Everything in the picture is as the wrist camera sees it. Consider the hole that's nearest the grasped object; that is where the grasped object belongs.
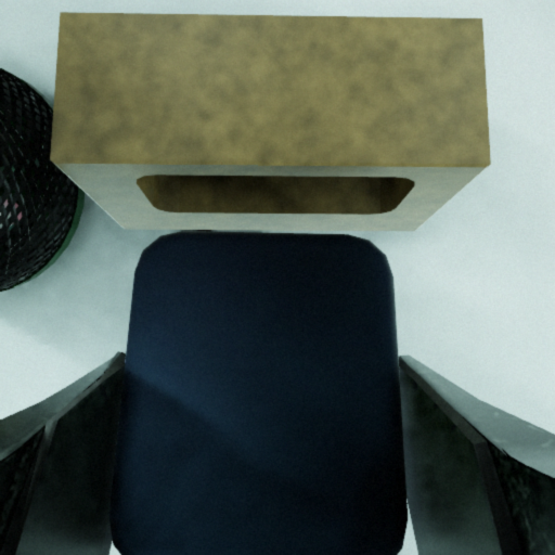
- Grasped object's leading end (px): (265, 248)
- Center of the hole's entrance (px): (275, 196)
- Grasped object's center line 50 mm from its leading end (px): (261, 435)
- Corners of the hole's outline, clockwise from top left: (129, 174), (421, 177), (390, 214), (157, 212)
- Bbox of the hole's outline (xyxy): [129, 174, 421, 214]
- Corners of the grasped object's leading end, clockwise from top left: (160, 226), (369, 230), (354, 266), (176, 263)
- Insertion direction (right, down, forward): [0.00, -0.99, 0.15]
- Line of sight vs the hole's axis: 73.1°
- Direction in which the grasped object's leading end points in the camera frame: [0.01, -0.94, 0.33]
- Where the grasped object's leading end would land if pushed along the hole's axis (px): (265, 205)
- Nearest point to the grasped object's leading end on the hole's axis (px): (275, 241)

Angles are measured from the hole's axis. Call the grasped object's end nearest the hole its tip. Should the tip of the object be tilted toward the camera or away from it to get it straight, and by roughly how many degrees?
Toward the camera, 10.8°

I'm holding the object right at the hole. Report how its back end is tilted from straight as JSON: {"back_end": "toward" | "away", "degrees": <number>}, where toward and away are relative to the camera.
{"back_end": "toward", "degrees": 10.8}

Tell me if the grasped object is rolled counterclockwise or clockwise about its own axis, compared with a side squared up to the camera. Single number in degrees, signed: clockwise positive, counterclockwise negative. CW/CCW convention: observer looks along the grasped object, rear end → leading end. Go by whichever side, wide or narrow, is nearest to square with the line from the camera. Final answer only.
-0.4

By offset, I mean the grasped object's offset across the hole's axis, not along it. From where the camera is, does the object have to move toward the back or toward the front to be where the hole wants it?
front

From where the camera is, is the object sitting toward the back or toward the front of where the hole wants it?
back
